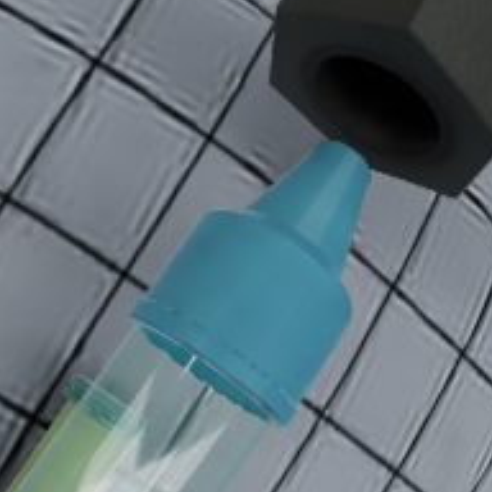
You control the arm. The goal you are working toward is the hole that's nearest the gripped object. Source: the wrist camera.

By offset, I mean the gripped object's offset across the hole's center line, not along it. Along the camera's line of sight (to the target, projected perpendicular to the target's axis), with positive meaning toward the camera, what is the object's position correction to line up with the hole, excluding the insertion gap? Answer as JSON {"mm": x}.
{"mm": -1.9}

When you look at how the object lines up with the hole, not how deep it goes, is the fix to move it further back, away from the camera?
Yes
